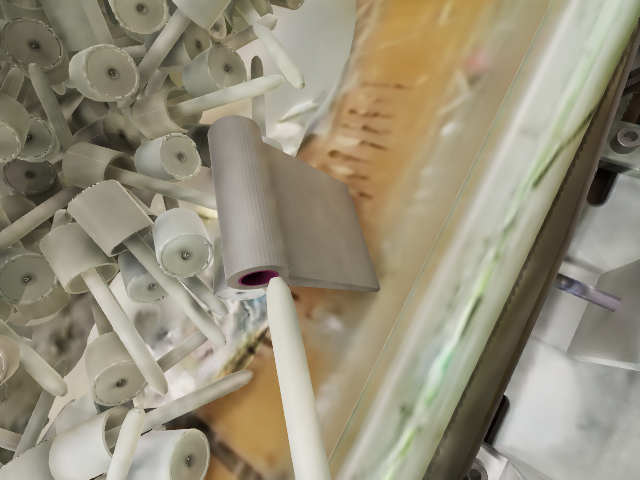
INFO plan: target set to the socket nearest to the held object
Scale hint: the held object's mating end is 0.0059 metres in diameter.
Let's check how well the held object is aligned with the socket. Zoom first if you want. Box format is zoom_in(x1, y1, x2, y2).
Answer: zoom_in(160, 190, 430, 460)
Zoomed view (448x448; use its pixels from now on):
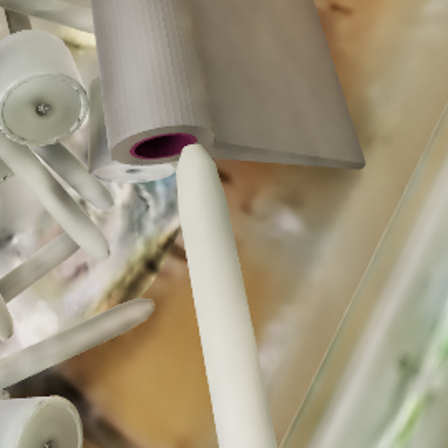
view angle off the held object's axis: 72°
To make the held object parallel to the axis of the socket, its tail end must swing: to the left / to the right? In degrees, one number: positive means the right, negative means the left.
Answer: 0
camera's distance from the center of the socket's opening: 8.1 cm
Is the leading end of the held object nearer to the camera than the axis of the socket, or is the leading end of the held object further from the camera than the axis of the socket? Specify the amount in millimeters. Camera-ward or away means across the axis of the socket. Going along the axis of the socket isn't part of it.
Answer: nearer, 6.1 mm
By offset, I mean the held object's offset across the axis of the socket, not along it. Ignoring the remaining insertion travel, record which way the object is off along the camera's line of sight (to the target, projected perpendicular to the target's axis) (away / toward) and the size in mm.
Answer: Toward, 6.1 mm
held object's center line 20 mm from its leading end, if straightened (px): (222, 308)
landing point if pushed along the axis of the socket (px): (187, 125)
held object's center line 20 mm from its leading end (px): (222, 308)
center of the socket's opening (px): (163, 146)
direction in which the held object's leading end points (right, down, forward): [-0.23, -0.89, 0.39]
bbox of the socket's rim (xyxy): [134, 134, 192, 157]
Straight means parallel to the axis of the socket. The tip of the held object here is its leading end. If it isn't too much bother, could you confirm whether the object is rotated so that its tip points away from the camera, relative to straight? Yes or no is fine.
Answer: No
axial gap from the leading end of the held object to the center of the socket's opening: 2.7 mm
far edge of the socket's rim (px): (166, 156)
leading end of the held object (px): (191, 144)
